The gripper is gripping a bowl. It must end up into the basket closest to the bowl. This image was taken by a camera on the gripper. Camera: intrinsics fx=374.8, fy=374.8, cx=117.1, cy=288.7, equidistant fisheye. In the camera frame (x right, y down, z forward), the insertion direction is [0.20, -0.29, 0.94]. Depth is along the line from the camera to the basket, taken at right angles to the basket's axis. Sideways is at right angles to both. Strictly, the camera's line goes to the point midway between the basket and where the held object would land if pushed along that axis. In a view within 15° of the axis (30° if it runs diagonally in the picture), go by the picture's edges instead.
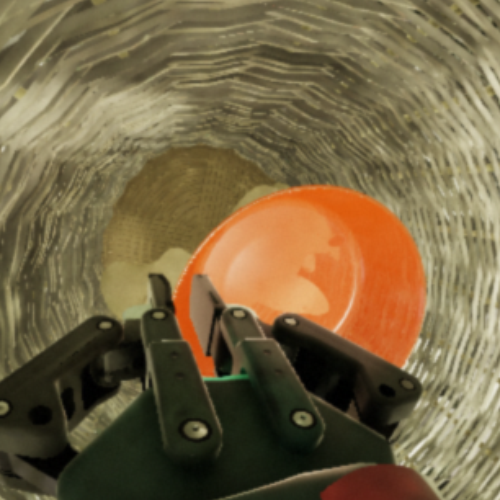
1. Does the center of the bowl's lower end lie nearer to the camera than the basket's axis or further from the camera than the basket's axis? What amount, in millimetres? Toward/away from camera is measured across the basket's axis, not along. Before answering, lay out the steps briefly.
Leading end at (280, 289), basket at (244, 306)
Gap along the axis ≈ 8.2 mm
Pushed straight in, it lands at (277, 284)
Its miss has a component of 3.6 px nearer to the camera
Scale that way ≈ 1.73 px/mm
Offset = 3.6 / 1.73 = 2.1 mm
Answer: 2.1 mm nearer
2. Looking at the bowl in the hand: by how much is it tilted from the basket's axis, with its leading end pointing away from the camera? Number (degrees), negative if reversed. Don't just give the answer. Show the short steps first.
If it were straight, the bowl would be seen about 21° from end-on
It's seen about 28° from end-on
Its back end leans 28 - 21 = 7° further from the camera, so its leading end points nearer to the camera
Answer: -7
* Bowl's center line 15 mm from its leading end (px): (288, 301)
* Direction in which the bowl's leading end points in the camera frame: [0.13, -0.38, 0.92]
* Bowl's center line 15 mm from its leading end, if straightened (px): (286, 298)
